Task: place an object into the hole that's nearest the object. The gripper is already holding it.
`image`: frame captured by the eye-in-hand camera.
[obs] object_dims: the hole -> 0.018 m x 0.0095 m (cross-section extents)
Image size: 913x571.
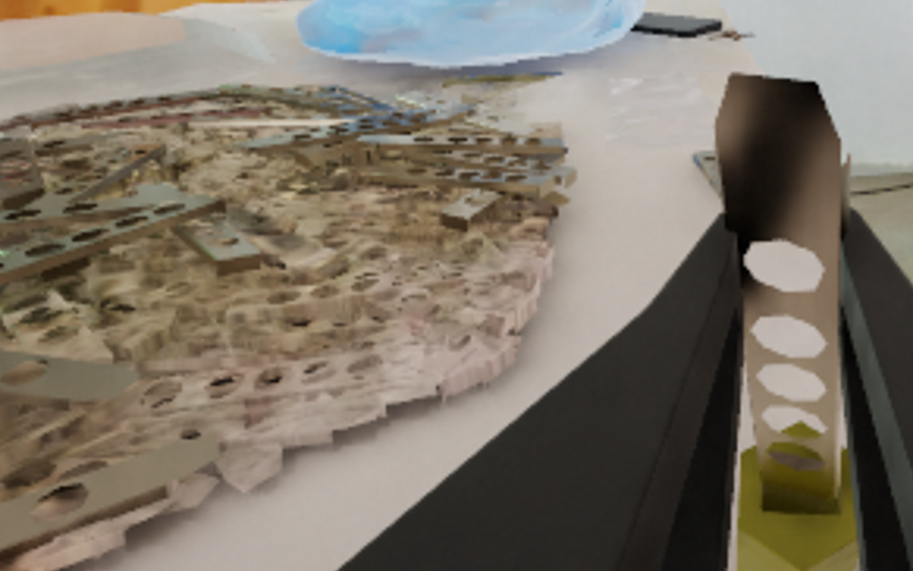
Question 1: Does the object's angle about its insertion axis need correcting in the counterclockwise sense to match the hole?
Yes.

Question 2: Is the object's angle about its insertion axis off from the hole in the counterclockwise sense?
No.

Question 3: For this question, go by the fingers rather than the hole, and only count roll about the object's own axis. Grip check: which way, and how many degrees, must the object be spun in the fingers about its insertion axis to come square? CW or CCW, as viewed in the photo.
CCW 12°

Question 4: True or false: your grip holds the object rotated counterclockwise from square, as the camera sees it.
False

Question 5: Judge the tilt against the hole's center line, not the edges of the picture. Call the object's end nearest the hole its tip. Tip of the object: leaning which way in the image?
Right

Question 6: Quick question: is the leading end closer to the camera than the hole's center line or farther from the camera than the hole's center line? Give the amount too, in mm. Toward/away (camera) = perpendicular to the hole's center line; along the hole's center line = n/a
1.8 mm farther
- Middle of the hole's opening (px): (801, 490)
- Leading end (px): (801, 475)
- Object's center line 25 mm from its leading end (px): (799, 420)
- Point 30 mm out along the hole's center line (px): (810, 428)
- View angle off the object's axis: 23°
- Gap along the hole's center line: 3.5 mm
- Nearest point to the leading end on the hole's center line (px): (802, 484)
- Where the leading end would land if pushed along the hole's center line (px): (800, 481)
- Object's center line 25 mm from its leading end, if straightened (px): (809, 422)
